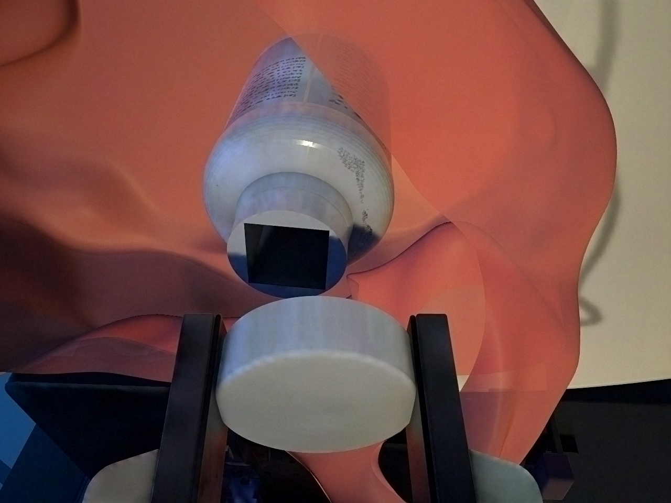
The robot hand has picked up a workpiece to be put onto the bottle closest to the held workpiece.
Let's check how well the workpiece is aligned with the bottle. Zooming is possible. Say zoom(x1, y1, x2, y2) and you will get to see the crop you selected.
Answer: zoom(110, 110, 490, 490)
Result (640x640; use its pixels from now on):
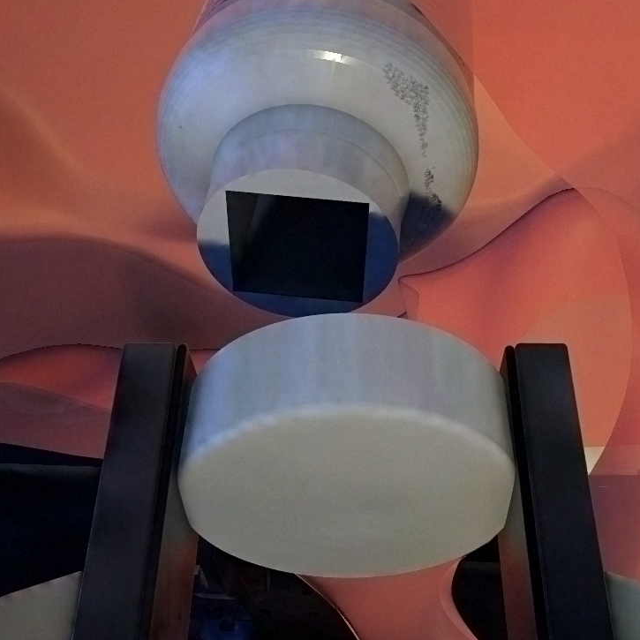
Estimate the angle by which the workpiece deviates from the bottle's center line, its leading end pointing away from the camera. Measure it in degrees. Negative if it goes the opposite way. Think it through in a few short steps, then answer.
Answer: If it were straight, the workpiece would be seen about 54° from end-on
It's seen about 57° from end-on
Its tail end leans 57 - 54 = 3° further from the camera, so its leading end points nearer to the camera
So: -3
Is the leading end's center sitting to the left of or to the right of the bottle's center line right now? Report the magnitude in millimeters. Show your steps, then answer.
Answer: Leading end at [349, 415], bottle at [297, 249]
Gap along the axis ≈ 31.3 mm
Pushed straight on, it lands at [370, 245]
Its miss has a component of 71.1 px to the right
Scale that way ≈ 6.58 px/mm
Offset = 71.1 / 6.58 = 10.8 mm
So: 10.8 mm right
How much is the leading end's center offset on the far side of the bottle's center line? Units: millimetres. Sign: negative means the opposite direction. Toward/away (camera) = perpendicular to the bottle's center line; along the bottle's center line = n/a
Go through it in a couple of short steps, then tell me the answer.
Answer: Leading end at [349, 415], bottle at [297, 249]
Gap along the axis ≈ 31.3 mm
Pushed straight on, it lands at [370, 245]
Its miss has a component of 16.5 px nearer to the camera
Scale that way ≈ 4.77 px/mm
Offset = 16.5 / 4.77 = 3.5 mm
So: -3.5
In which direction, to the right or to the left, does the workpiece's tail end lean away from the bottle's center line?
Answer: Right
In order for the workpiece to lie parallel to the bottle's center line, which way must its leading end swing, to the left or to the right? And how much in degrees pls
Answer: 5° right
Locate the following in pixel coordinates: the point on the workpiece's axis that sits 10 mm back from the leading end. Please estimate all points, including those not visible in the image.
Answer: [348, 488]
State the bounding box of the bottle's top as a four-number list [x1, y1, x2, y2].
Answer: [197, 169, 397, 318]
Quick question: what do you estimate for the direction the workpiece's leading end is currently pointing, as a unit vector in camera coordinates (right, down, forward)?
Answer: [-0.01, -0.71, 0.71]
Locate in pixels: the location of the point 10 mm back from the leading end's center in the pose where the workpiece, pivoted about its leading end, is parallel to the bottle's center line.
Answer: [341, 486]
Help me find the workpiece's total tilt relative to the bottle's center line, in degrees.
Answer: 6
